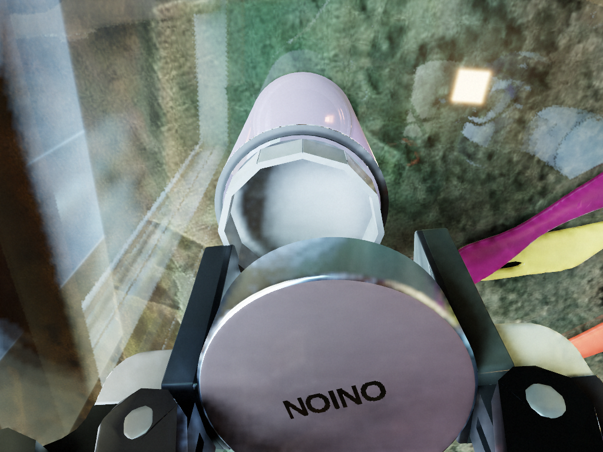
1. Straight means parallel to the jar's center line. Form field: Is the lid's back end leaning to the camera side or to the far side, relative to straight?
The back end leans 6.0° to the camera side.
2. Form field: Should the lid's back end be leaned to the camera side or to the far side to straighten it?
The back end should be leaned 6.0° to the far side.
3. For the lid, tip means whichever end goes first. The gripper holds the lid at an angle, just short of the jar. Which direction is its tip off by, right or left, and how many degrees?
Right, 2.2 degrees
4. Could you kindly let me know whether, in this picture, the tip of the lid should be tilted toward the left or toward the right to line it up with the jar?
The tip should be tilted toward the left.
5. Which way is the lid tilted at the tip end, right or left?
Right
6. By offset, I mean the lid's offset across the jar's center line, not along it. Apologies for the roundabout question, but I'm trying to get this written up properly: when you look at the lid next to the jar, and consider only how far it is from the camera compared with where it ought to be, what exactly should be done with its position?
Move it closer to the camera
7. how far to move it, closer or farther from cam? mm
closer, 9.2 mm
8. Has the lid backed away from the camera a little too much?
Yes
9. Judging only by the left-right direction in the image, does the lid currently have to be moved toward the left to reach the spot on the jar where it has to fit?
Yes
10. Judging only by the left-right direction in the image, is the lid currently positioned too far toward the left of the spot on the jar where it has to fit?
No
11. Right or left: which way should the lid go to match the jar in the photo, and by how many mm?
Left, 5.4 mm
